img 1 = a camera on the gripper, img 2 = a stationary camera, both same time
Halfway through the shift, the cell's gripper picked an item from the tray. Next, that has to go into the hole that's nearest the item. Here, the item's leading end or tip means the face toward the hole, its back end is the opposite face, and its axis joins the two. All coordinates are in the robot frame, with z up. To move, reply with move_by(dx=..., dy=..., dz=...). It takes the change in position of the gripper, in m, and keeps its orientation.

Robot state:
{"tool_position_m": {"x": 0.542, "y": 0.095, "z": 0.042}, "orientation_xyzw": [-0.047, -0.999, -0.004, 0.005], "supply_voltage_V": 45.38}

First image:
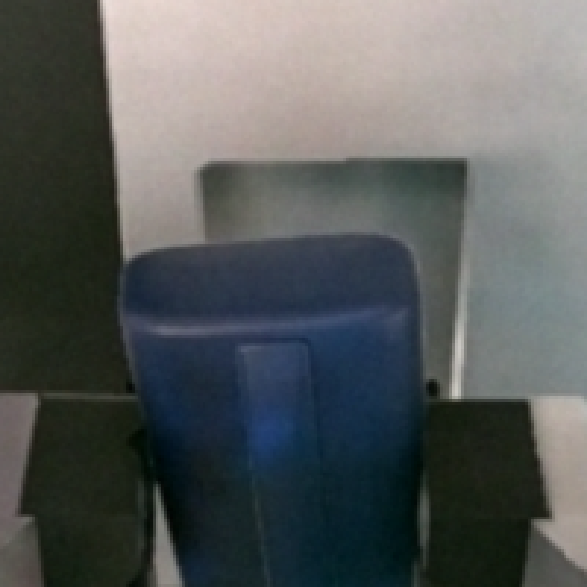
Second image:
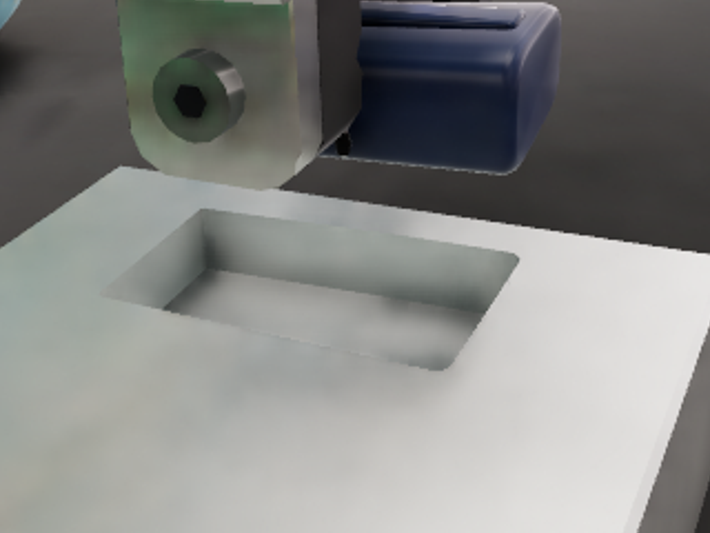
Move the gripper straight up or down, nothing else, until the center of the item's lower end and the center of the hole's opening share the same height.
move_by(dx=0.000, dy=0.000, dz=-0.016)

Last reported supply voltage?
45.38 V
